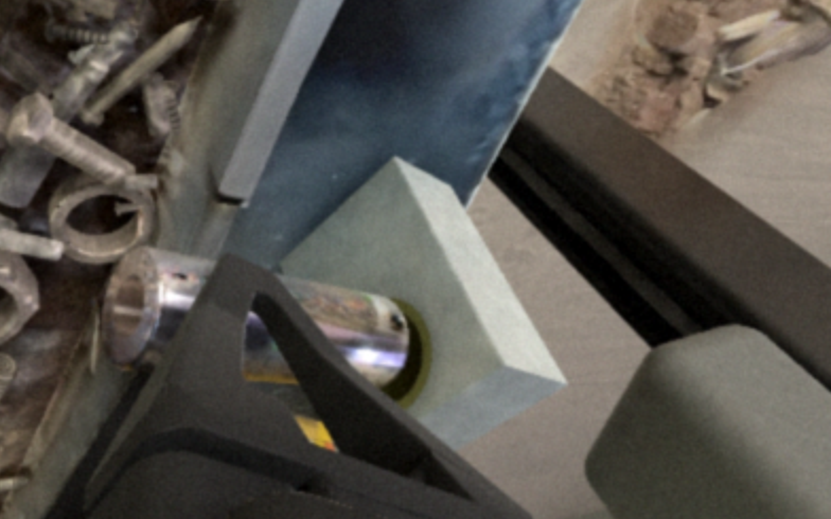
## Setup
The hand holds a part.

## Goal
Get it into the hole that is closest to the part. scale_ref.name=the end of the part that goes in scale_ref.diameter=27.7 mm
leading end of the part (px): [374, 341]
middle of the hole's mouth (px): [382, 356]
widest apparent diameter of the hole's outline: 99 px
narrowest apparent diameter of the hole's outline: 75 px
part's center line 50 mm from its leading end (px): [240, 324]
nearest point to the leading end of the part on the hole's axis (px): [360, 350]
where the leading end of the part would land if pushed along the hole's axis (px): [395, 347]
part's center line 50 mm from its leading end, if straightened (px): [243, 304]
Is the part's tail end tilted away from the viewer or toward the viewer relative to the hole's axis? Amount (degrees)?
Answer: toward, 1°
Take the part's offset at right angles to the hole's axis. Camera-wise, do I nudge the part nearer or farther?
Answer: farther
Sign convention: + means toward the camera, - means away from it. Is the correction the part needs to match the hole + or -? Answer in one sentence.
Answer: The correction is -.
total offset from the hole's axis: 5.6 mm
